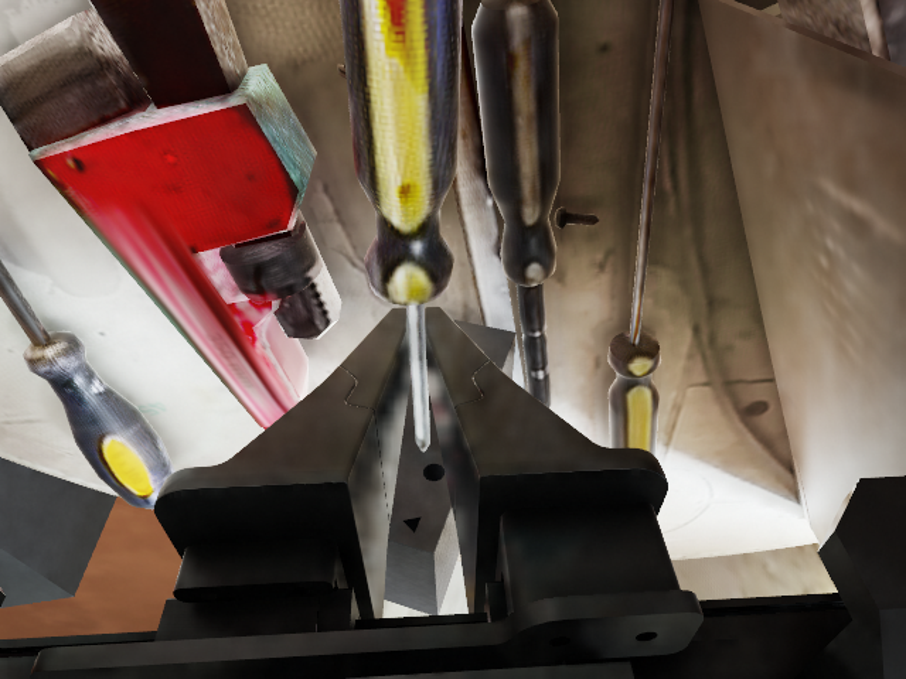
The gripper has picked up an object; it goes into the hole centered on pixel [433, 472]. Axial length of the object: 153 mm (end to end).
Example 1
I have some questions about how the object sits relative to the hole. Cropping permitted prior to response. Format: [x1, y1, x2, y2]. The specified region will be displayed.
[340, 380, 490, 530]
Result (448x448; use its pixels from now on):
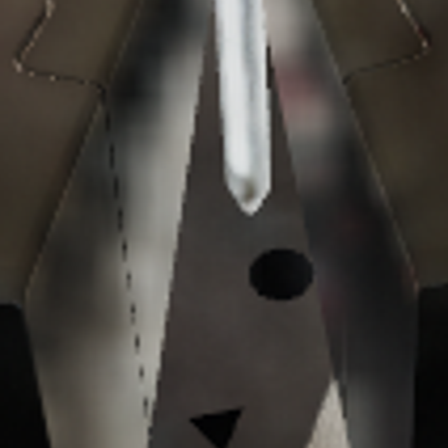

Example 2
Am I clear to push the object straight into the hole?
No. Shift the object 2.7 mm right and 8.4 mm towards the camera. Then push it straight in.
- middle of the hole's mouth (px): [281, 274]
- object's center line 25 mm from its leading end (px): [245, 44]
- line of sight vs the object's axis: 36.5°
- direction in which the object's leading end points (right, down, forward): [-0.02, 0.73, 0.69]
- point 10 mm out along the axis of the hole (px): [278, 212]
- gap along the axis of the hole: 0.1 mm
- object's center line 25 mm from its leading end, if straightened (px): [238, 42]
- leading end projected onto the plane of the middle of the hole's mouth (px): [250, 207]
